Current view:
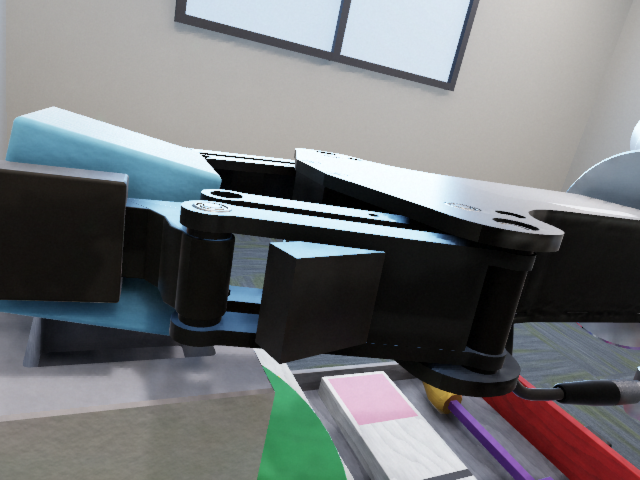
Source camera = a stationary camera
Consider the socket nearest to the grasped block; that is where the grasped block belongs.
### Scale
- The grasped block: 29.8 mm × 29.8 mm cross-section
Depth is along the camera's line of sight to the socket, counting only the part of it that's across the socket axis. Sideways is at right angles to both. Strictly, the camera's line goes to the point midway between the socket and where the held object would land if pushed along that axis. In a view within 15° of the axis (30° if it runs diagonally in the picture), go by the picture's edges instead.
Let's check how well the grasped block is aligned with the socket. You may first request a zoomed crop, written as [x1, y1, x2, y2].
[0, 10, 370, 380]
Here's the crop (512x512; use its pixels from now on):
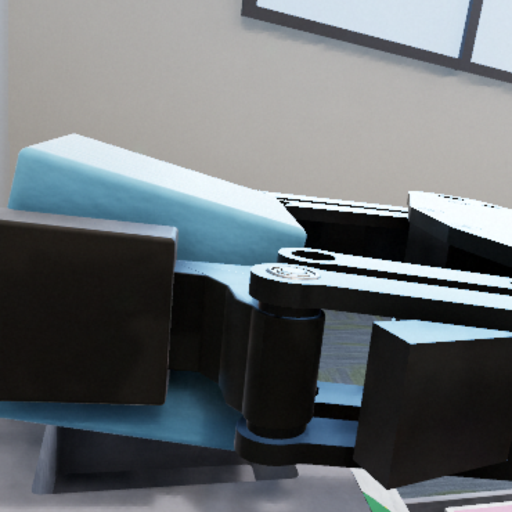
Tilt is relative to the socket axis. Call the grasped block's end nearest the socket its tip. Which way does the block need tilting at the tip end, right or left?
Right
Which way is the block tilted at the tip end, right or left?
Left
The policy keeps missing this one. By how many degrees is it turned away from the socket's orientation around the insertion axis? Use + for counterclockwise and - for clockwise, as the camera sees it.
-4°
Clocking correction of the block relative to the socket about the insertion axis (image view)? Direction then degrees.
CCW 4 deg
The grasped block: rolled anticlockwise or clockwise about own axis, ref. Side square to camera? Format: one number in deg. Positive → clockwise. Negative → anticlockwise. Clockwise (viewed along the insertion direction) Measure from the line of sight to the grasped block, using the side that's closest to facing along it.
-1
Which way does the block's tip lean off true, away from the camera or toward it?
Toward
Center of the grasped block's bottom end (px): (124, 386)
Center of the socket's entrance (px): (171, 423)
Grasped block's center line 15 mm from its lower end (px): (151, 284)
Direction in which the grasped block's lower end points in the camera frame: [-0.33, 0.92, 0.19]
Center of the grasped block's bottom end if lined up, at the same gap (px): (174, 388)
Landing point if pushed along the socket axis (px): (122, 422)
